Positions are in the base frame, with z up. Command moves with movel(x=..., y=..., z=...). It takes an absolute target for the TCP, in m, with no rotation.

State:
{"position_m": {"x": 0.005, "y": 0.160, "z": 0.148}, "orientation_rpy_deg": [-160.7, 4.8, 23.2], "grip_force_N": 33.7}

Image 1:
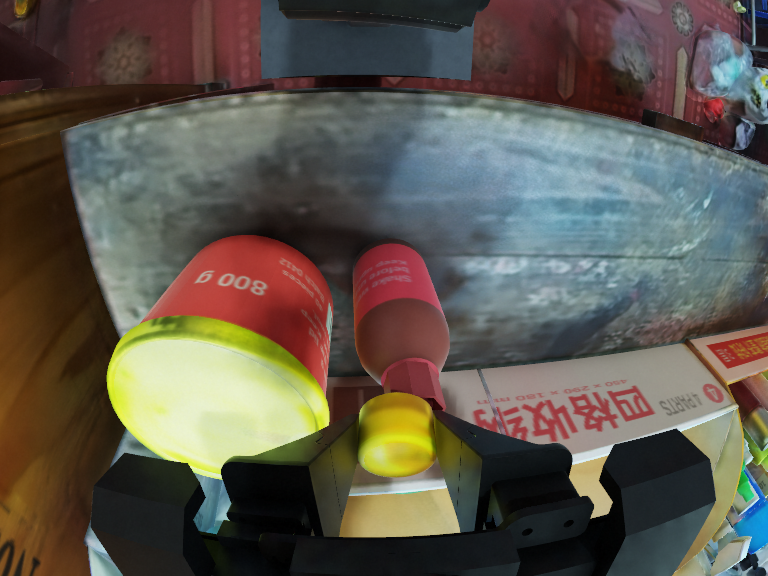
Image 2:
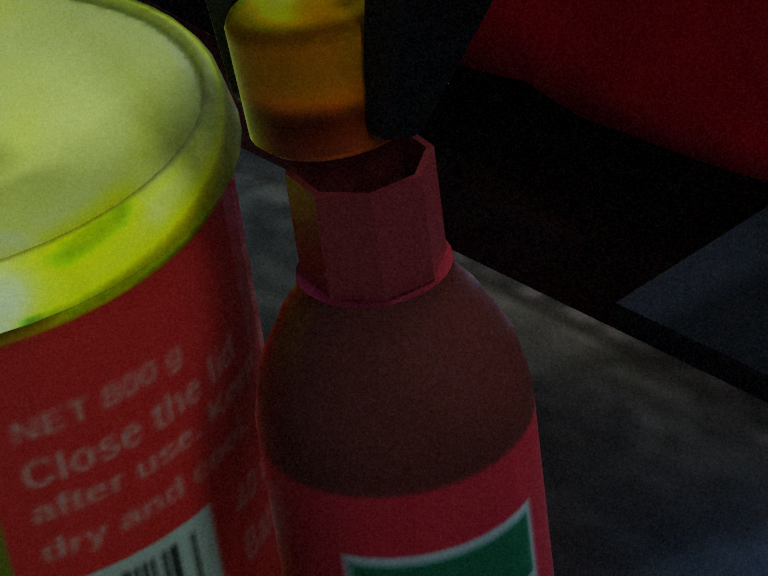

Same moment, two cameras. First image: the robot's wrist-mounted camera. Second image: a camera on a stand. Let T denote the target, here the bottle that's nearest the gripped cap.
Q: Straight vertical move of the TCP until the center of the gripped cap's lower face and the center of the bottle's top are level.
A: movel(x=0.005, y=0.160, z=0.146)
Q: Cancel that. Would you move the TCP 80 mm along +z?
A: movel(x=0.005, y=0.160, z=0.228)
